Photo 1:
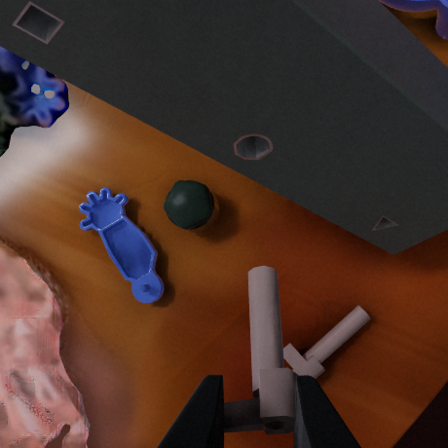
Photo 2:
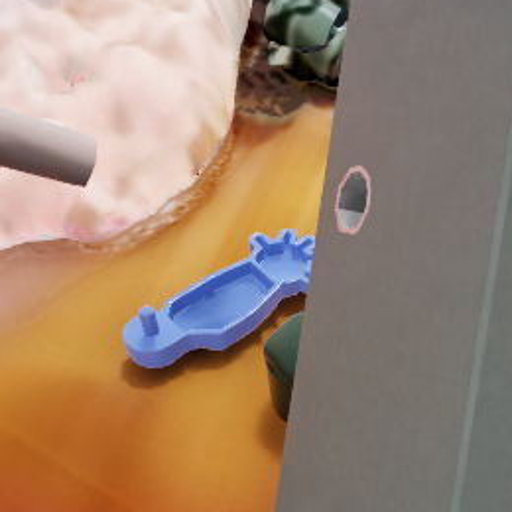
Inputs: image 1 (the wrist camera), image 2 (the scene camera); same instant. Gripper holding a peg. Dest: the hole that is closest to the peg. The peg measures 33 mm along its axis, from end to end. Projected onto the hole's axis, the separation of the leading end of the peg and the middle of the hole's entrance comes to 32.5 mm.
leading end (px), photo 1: (262, 274)
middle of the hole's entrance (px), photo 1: (252, 147)
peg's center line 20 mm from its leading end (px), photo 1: (267, 361)
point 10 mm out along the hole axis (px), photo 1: (255, 181)
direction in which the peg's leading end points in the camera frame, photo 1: [-0.05, -0.79, 0.61]
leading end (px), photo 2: (85, 163)
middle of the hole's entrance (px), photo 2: (352, 200)
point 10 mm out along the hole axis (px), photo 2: (281, 185)
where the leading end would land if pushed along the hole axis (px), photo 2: (344, 214)
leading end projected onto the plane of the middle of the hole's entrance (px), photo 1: (253, 154)
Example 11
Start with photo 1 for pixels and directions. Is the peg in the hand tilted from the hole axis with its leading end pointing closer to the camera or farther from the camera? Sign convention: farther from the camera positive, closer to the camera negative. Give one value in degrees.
6
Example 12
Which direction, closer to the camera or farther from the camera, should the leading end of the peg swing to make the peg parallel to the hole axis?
closer
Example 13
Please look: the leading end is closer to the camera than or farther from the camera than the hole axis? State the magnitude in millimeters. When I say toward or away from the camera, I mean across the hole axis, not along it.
2.7 mm farther
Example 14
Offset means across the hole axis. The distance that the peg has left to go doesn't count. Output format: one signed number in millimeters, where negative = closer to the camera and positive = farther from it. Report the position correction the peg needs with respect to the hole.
-2.7
